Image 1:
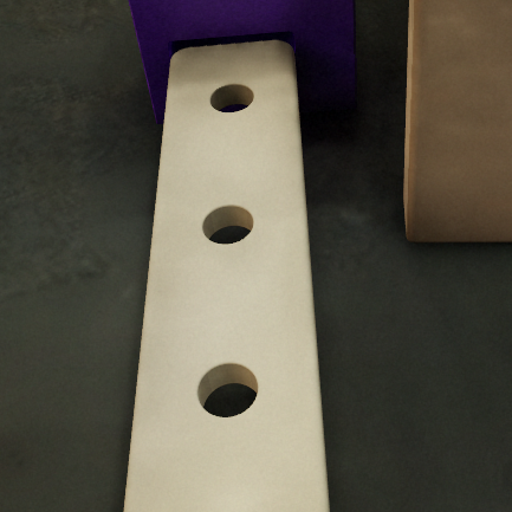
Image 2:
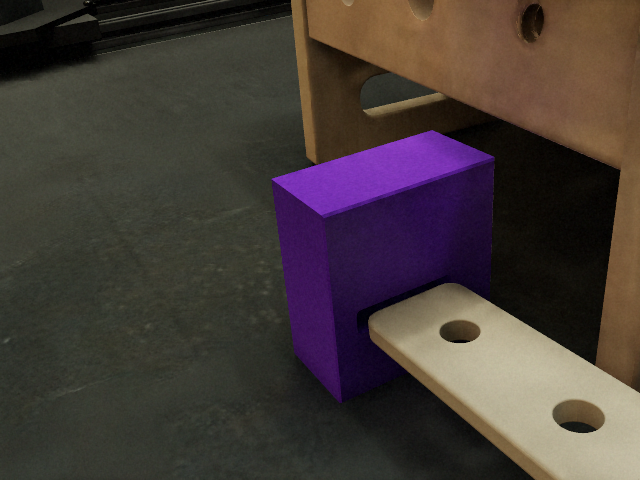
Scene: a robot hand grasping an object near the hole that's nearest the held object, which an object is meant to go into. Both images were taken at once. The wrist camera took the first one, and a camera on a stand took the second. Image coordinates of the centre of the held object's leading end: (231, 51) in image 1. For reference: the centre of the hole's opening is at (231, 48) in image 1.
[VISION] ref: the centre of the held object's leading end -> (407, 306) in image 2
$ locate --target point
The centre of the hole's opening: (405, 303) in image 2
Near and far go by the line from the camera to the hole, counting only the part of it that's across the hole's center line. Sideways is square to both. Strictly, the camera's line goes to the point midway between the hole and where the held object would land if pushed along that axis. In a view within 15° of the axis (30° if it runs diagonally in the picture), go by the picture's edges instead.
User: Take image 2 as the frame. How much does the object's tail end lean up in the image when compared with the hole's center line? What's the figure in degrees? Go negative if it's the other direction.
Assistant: 2
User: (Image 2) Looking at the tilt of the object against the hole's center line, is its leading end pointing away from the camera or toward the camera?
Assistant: Away
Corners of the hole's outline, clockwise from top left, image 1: (166, 41), (294, 30), (296, 54), (171, 65)
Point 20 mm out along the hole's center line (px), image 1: (231, 104)
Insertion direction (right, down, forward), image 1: [0.00, -0.68, 0.74]
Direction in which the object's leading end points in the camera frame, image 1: [0.01, -0.64, 0.77]
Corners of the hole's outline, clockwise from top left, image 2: (356, 312), (451, 273), (451, 296), (358, 335)
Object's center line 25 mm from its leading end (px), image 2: (467, 349)
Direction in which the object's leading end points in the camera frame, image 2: [-0.48, -0.34, 0.81]
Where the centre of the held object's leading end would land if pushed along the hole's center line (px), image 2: (405, 304)
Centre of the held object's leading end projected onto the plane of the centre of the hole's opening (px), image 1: (231, 48)
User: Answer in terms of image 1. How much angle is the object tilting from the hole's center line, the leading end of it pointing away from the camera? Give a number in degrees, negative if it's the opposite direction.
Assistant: 3
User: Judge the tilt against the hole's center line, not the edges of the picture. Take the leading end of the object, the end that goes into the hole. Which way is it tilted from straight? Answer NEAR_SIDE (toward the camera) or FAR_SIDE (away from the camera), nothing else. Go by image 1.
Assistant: FAR_SIDE
